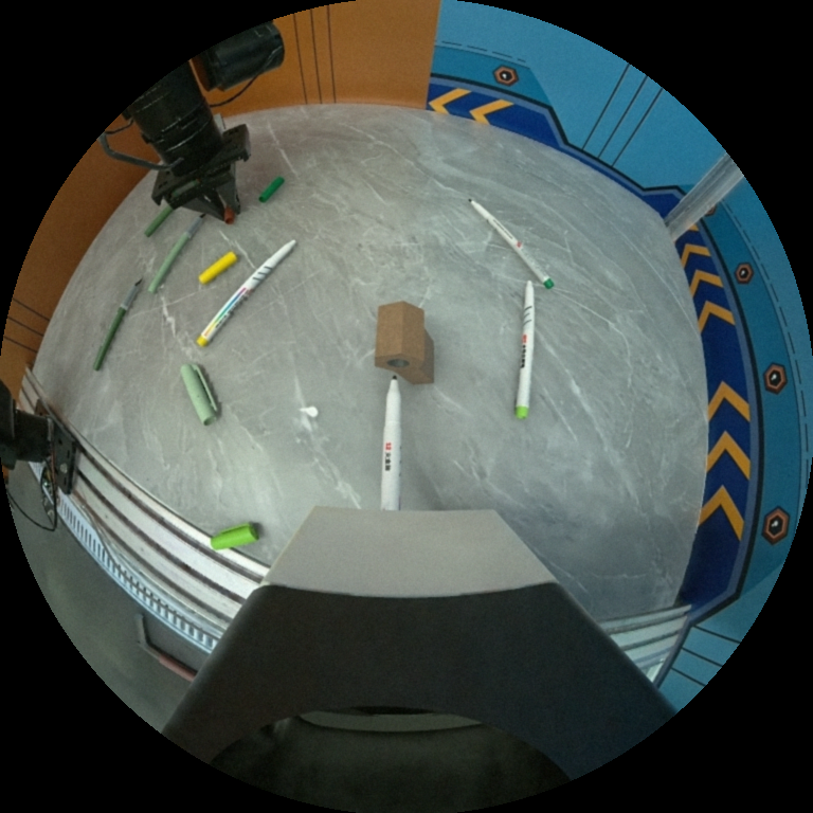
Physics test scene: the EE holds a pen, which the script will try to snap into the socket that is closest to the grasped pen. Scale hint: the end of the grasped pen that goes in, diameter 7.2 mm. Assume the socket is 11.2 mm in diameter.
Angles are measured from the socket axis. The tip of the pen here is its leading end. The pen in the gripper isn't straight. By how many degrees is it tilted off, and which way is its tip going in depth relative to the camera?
10.6°, tip away from the camera

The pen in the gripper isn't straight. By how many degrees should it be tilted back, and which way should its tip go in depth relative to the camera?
10.6°, tip toward the camera

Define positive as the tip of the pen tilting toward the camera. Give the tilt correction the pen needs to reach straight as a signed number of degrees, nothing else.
10.6

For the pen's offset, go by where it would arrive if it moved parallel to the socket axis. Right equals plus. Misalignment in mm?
-1.8 mm

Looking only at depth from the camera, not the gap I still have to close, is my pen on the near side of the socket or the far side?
It's on the far side.

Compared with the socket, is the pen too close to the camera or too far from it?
Too far
